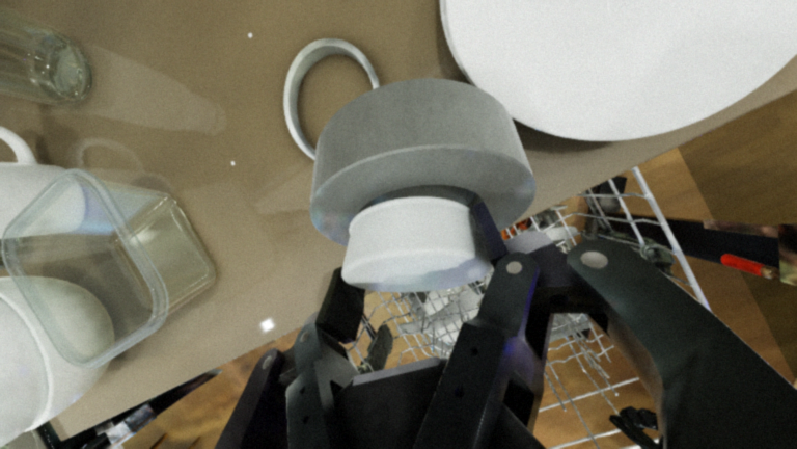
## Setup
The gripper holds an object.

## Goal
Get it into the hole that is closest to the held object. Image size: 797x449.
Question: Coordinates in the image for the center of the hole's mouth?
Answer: [420, 221]

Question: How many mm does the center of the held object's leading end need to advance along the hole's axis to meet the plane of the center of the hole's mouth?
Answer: 5.0 mm

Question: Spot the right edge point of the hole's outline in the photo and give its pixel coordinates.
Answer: [485, 214]

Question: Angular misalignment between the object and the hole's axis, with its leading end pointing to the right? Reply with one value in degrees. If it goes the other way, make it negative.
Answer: +1

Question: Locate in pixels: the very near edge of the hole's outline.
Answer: [417, 185]

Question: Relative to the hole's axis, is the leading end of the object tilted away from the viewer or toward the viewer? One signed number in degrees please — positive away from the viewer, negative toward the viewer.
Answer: +1

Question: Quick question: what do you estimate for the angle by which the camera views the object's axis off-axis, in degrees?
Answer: 64

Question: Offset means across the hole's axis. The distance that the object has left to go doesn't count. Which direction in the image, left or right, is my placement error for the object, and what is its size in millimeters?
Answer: Left, 4.8 mm

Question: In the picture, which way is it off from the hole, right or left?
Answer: left

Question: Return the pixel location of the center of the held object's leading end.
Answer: [412, 227]

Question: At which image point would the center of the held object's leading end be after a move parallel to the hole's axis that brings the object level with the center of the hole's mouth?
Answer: [411, 219]

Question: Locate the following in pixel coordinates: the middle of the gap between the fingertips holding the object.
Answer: [410, 238]

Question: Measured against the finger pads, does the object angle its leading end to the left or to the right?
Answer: Right

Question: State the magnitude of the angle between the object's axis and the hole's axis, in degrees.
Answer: 2
